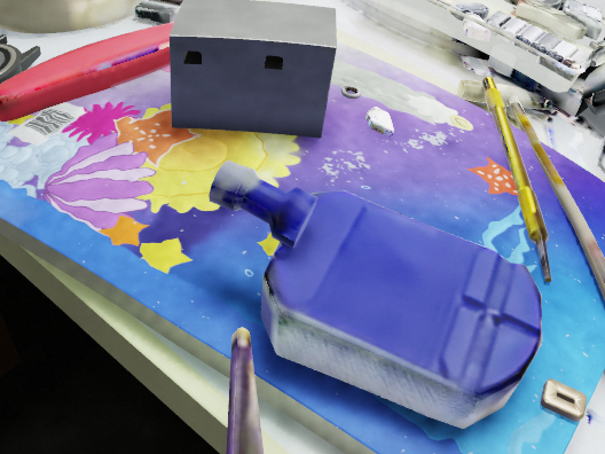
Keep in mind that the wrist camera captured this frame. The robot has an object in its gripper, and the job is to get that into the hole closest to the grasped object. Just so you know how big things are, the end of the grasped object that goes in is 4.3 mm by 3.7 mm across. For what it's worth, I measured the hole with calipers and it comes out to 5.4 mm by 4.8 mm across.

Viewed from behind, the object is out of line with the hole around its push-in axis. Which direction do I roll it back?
Counterclockwise
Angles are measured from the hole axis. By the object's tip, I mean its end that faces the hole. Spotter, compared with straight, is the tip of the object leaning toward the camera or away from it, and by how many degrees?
Toward the camera, 13°
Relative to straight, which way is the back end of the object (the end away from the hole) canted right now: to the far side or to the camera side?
Far side
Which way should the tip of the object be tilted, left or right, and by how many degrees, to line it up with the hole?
Right, 7 degrees
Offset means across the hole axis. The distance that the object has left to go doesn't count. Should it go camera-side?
No.
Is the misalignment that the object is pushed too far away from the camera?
No
